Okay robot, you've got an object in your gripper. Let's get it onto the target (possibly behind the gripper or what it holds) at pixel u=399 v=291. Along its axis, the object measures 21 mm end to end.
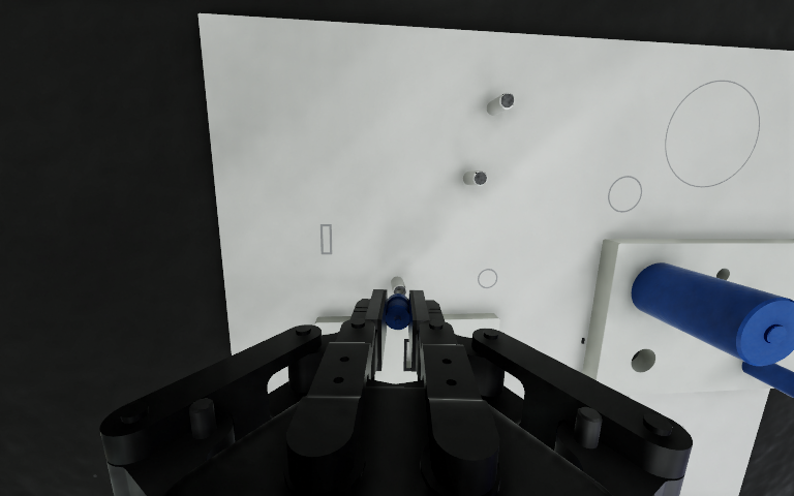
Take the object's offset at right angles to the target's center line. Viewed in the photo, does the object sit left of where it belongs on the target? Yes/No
Yes
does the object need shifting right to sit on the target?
yes
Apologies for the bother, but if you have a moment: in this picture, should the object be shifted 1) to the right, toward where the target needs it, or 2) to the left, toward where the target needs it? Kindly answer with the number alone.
1
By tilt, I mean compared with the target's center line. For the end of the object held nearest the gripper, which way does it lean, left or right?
left
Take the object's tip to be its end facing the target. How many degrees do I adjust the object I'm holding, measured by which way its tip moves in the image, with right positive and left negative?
-6°
